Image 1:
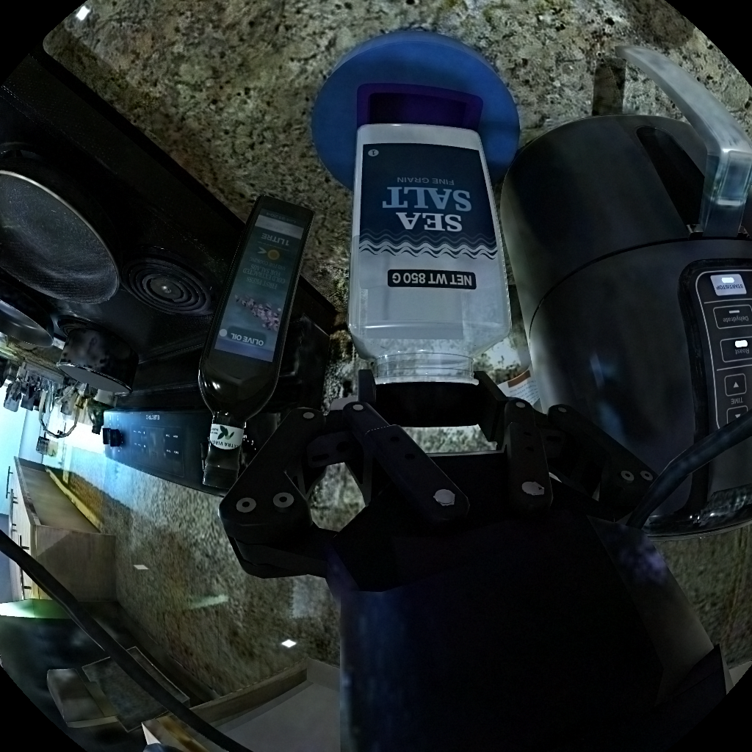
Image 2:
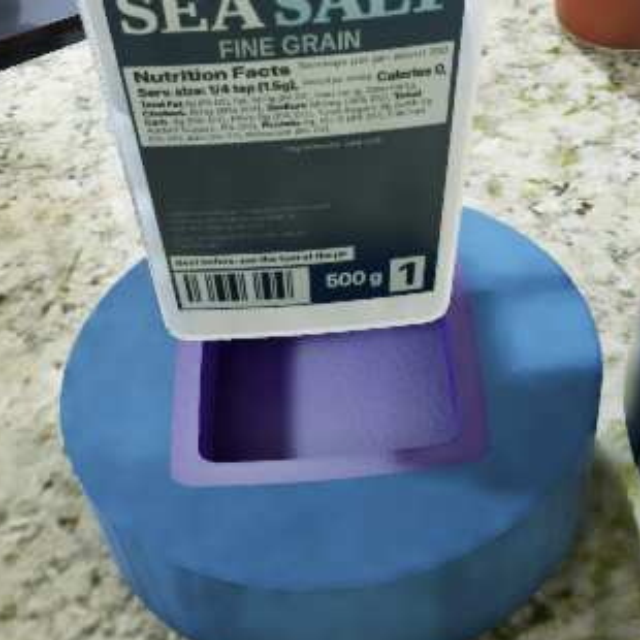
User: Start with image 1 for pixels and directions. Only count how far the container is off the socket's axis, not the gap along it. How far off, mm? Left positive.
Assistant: 1.1 mm
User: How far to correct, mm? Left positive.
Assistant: -1.1 mm
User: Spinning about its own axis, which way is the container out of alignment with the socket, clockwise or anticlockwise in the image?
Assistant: It's out anticlockwise.
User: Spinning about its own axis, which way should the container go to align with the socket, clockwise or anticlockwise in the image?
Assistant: It should go clockwise.
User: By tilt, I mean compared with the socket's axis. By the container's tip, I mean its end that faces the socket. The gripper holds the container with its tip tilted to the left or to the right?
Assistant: The tip is tilted to the left.
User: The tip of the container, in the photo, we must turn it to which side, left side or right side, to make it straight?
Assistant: right
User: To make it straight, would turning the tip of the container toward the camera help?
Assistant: No
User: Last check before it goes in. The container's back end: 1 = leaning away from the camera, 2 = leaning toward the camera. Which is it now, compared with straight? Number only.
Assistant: 1
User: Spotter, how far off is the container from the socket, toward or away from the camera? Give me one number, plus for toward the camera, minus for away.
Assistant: +5.2 mm
